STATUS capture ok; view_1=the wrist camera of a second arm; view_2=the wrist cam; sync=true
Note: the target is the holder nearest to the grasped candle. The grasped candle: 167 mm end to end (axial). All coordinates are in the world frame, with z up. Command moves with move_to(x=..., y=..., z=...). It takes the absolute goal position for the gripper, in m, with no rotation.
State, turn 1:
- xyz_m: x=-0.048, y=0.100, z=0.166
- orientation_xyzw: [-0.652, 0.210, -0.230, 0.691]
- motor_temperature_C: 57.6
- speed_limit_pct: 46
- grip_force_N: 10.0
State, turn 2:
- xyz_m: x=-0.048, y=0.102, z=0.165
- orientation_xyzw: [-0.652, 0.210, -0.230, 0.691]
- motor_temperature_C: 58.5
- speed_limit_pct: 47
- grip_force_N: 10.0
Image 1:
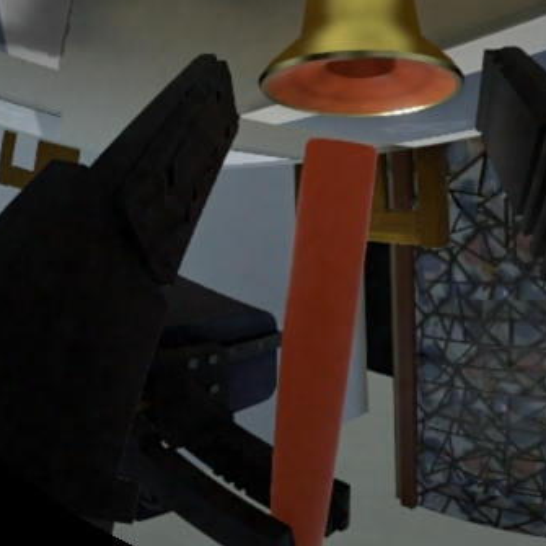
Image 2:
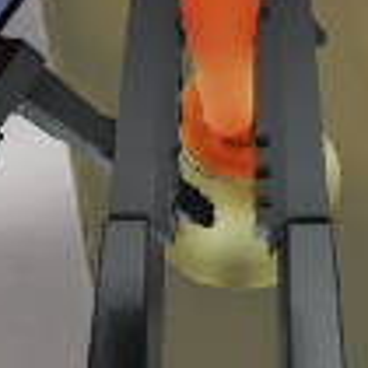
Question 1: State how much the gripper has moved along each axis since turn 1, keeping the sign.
x=0.000, y=0.002, z=-0.001
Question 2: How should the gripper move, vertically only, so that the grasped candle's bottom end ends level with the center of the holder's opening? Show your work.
Now at x=-0.048, y=0.102, z=0.165
Move by x=0.000, y=0.000, z=-0.009
x: -0.048 + 0.000 = -0.048
y: 0.102 + 0.000 = 0.102
z: 0.165 - 0.009 = 0.156
Final answer: move_to(x=-0.048, y=0.102, z=0.156)
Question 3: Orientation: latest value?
[-0.652, 0.210, -0.230, 0.691]
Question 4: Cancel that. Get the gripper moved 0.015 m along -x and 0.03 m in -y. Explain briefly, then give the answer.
Now at x=-0.048, y=0.102, z=0.165
Move by x=-0.015, y=-0.030, z=0.000
x: -0.048 - 0.015 = -0.063
y: 0.102 - 0.030 = 0.072
z: 0.165 + 0.000 = 0.165
Final answer: move_to(x=-0.063, y=0.072, z=0.165)
